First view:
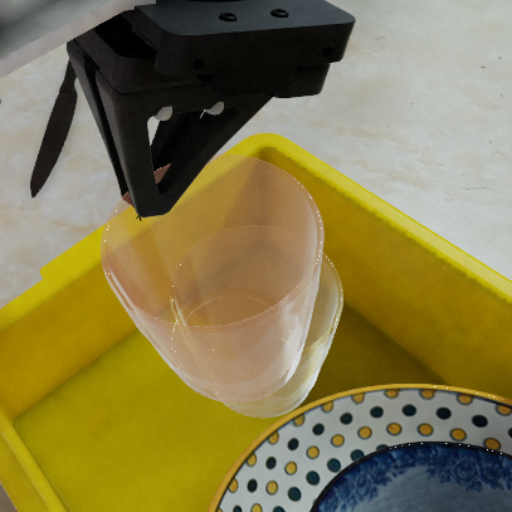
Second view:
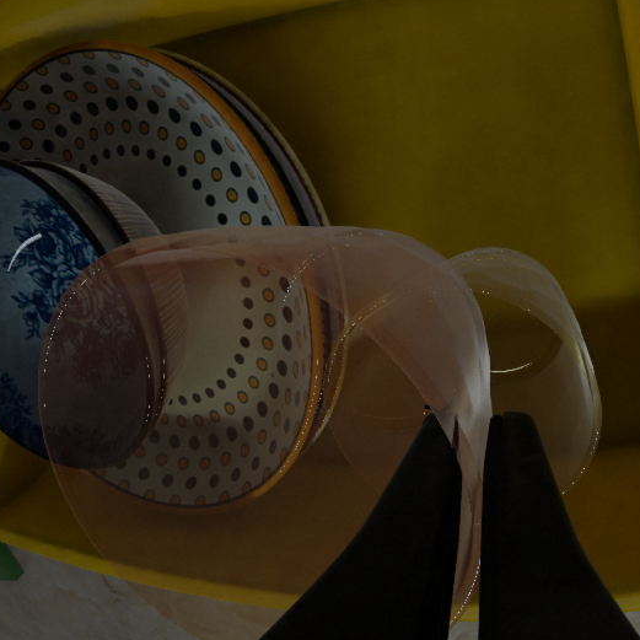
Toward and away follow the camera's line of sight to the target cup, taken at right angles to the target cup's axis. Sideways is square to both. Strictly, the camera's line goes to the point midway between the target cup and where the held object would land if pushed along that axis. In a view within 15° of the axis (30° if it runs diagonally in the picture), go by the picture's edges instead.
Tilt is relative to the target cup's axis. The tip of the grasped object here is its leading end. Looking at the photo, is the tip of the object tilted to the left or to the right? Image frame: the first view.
To the right.
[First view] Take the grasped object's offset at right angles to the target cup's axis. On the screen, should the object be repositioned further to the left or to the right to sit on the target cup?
It should be repositioned further to the right.
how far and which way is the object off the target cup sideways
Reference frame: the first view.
11.6 mm left
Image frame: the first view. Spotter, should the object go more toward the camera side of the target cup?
No
